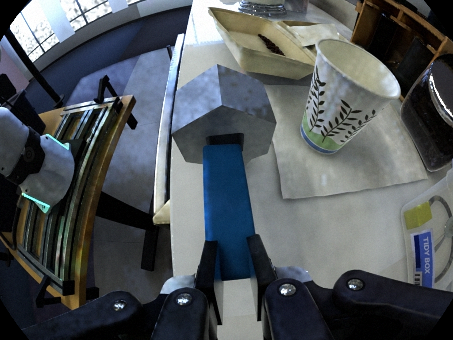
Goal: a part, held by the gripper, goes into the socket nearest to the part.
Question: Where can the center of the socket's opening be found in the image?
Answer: (225, 144)

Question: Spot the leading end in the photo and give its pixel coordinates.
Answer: (221, 155)

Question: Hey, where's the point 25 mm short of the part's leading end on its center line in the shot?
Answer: (224, 187)

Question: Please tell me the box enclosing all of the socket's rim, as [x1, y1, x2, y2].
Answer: [204, 132, 244, 155]

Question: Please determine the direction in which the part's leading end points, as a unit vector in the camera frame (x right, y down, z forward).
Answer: [-0.09, -0.82, 0.56]

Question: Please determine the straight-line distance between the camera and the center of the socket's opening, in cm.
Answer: 12.5 cm

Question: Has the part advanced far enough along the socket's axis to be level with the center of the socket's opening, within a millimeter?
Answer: no

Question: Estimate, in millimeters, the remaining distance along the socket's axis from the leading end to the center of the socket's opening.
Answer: 8.1 mm

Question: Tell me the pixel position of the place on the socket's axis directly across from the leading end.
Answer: (226, 154)

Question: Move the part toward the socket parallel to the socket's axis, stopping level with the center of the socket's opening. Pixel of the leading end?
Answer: (220, 145)

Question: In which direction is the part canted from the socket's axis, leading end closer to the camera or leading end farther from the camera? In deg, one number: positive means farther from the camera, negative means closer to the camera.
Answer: 9.6

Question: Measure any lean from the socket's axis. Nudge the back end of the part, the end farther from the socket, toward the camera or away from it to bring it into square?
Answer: Away from it

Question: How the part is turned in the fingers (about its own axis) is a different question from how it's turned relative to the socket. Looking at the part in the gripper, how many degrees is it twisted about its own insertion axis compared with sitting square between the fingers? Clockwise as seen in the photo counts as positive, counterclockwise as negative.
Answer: 5.8°

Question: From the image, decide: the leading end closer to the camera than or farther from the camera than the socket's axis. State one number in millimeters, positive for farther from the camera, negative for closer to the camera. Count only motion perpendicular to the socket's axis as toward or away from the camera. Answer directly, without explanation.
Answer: -0.4

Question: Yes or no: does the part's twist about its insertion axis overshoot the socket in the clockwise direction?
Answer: Yes

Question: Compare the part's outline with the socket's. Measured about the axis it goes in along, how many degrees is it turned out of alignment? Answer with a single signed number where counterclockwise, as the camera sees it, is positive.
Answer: -5.9 degrees

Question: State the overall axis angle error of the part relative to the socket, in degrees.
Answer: 9.6

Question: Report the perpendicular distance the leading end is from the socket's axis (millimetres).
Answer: 3.6
